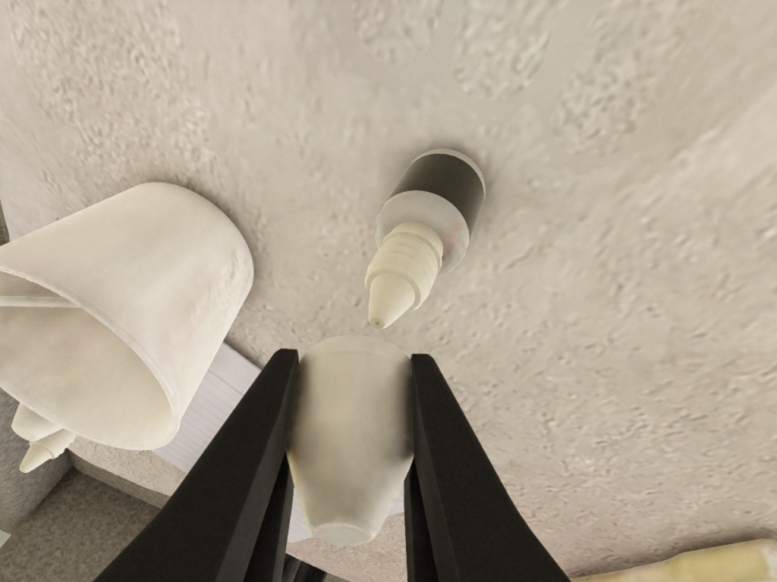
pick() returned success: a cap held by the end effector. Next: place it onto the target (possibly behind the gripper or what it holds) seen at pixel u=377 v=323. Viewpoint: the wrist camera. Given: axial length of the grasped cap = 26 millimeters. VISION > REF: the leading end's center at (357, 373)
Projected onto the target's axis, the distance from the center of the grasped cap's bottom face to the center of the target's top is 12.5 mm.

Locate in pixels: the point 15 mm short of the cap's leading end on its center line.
(349, 456)

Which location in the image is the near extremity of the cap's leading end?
(373, 336)

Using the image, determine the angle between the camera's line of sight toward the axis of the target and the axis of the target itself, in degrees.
46 degrees

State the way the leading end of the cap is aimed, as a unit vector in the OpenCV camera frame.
[0.03, -0.67, 0.74]

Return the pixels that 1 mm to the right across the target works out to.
5.4

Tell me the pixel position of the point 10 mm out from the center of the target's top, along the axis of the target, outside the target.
(360, 361)

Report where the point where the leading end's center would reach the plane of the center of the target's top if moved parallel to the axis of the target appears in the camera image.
(379, 324)

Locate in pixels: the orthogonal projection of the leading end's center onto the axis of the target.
(355, 372)

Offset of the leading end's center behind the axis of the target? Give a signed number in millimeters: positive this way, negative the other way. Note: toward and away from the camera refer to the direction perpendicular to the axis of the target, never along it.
0.1

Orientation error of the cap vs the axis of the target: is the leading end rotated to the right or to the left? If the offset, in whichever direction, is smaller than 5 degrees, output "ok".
Left

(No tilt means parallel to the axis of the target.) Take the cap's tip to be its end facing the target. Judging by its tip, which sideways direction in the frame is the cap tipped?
Left

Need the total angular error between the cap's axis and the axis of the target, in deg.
15 degrees
